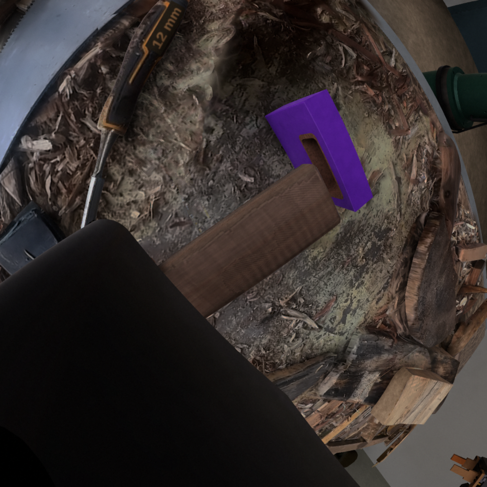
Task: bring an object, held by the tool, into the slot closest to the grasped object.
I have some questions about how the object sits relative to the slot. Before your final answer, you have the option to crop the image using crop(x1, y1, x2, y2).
crop(110, 70, 410, 370)
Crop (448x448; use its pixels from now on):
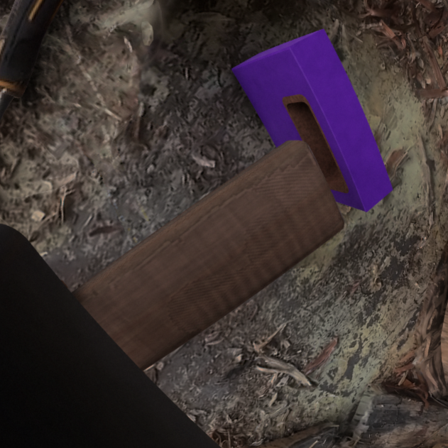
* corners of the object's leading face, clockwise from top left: [290, 138], [308, 139], [348, 226], [329, 219]
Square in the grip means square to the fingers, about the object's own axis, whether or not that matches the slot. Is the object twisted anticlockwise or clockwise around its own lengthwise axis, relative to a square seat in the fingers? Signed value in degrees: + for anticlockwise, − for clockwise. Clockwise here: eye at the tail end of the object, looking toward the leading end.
0
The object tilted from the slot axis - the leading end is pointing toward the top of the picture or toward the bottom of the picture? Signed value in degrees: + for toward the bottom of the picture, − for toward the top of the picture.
1
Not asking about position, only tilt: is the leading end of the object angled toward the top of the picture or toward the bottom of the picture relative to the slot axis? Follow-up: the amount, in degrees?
down, 1 degree
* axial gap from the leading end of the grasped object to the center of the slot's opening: 20 mm
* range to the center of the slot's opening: 19.9 cm
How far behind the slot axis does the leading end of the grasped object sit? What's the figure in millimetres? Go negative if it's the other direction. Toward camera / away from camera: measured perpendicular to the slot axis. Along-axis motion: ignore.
-18
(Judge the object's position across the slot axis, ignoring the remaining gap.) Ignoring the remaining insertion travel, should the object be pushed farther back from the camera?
Yes.
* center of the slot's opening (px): [316, 145]
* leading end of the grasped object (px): [320, 182]
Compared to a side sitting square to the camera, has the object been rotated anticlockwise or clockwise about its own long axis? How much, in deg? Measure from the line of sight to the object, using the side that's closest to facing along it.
clockwise, 24 degrees
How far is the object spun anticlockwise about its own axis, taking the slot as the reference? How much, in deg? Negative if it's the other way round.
2
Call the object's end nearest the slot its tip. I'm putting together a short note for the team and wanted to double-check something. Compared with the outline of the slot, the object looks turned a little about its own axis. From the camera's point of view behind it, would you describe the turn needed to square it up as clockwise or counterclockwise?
Clockwise
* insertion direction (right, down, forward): [0.80, -0.60, 0.04]
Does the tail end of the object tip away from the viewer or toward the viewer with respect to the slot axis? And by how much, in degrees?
away, 1 degree
